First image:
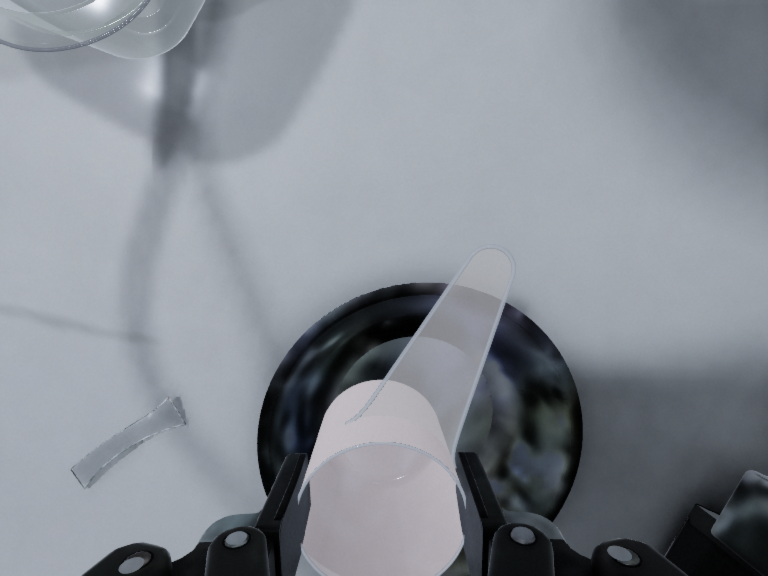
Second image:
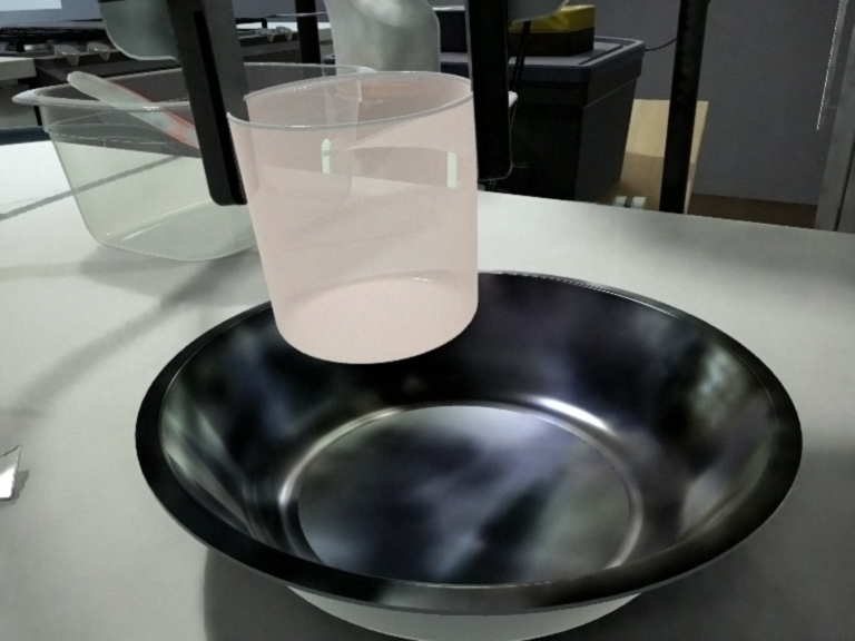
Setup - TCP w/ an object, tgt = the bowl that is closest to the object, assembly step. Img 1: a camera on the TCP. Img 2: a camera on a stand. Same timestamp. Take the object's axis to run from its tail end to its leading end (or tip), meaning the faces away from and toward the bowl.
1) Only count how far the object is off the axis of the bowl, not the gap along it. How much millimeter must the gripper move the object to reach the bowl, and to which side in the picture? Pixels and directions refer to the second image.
17.7 mm to the right

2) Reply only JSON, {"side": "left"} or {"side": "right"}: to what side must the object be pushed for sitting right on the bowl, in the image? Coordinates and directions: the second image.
{"side": "right"}

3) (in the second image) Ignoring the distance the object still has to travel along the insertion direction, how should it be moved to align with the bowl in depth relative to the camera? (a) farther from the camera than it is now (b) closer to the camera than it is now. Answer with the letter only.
b

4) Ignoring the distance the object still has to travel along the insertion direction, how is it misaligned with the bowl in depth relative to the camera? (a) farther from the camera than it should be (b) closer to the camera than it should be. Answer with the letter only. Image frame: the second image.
a

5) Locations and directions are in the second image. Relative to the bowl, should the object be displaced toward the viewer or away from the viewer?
Toward the viewer

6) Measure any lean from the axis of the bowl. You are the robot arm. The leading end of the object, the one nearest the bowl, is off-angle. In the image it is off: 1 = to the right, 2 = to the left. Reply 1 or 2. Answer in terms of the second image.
1

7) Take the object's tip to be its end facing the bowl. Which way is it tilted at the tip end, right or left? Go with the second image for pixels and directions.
right

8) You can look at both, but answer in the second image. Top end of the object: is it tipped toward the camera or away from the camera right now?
toward
